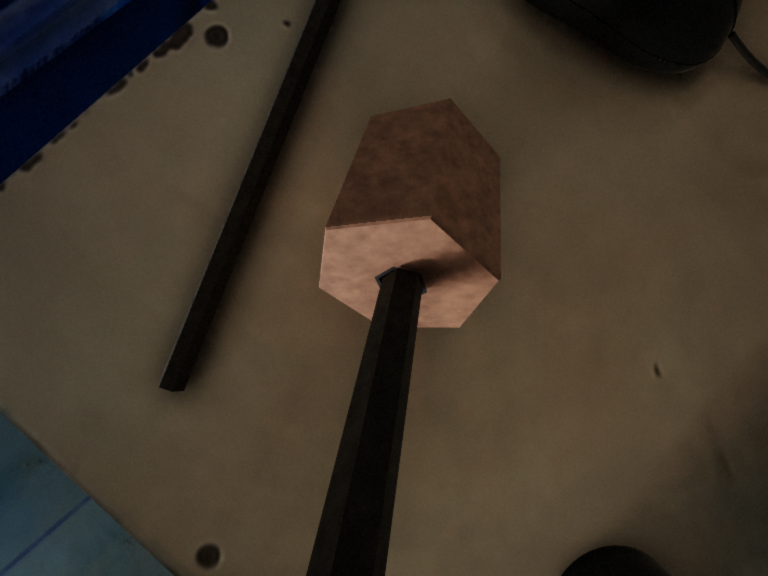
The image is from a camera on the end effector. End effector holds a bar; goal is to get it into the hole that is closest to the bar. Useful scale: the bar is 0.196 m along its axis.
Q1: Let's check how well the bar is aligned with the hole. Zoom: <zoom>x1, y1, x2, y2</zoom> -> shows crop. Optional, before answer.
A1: <zoom>310, 200, 530, 420</zoom>
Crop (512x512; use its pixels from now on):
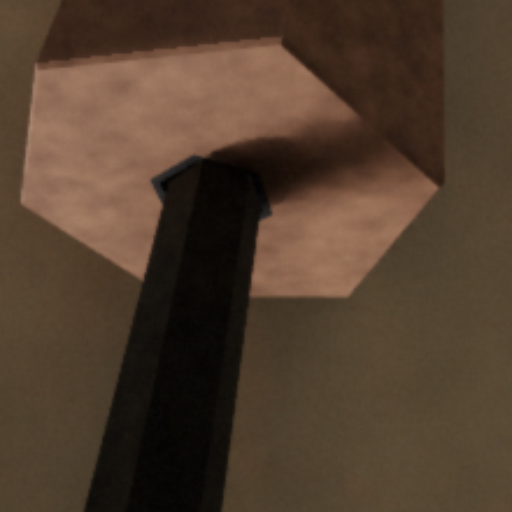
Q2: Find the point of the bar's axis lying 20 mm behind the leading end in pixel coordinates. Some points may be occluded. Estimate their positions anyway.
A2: (185, 347)
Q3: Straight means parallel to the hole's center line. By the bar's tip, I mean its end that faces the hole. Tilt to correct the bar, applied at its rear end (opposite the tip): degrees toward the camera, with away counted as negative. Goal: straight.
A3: -10°
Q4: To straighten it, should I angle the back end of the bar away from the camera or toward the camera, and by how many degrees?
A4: Away from the camera, 10 degrees
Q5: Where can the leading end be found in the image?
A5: (214, 196)
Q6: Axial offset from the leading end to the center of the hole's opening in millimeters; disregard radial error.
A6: 1.9 mm
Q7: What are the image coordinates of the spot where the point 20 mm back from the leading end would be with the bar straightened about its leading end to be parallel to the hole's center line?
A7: (180, 367)
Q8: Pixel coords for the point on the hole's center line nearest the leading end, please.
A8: (208, 211)
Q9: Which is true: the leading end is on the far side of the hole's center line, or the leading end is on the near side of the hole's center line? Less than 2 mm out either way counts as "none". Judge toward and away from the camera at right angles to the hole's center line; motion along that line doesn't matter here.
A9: near side
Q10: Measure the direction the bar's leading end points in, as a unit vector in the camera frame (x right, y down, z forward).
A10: [0.17, -0.68, 0.72]
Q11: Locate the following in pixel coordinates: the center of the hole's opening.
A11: (211, 197)
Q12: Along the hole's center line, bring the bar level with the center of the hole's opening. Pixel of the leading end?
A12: (217, 181)
